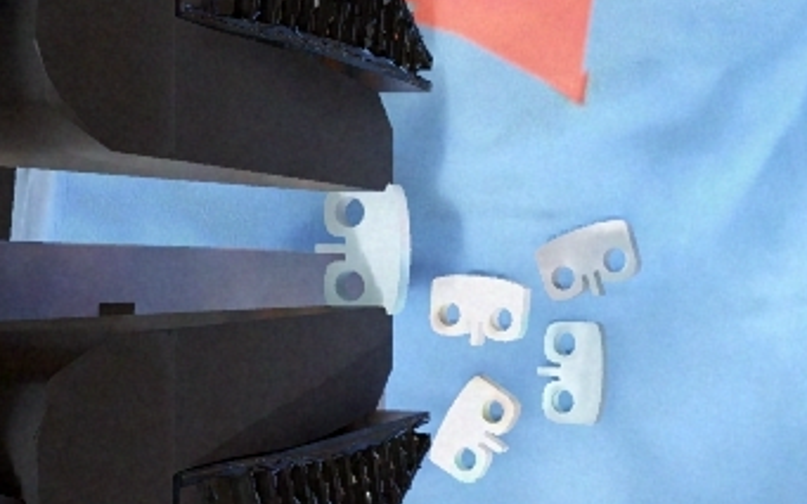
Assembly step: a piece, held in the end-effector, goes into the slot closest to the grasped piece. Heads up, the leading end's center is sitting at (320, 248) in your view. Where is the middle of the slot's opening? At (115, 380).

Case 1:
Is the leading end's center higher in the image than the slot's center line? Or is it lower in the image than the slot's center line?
Higher
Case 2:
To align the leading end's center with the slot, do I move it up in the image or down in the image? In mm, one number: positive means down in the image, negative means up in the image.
19.2
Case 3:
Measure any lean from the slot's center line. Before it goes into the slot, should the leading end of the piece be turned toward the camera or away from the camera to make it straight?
away
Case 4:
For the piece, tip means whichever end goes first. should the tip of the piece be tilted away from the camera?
yes
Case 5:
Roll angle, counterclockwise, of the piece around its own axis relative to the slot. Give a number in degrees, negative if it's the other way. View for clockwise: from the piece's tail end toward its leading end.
1
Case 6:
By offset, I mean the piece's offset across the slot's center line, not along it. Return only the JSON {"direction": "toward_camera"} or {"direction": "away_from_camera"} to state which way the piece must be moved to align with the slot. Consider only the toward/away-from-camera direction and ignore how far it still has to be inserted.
{"direction": "toward_camera"}
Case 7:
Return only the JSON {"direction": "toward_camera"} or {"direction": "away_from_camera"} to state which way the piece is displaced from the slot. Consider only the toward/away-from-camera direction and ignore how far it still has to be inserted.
{"direction": "away_from_camera"}
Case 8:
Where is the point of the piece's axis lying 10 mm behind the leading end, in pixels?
(389, 249)
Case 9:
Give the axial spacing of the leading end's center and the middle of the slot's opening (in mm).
24.9 mm
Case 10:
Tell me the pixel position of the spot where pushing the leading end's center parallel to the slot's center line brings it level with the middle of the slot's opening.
(166, 245)
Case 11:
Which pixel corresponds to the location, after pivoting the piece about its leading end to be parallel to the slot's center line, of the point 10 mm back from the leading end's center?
(385, 249)
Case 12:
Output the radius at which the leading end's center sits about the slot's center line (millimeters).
21.0 mm
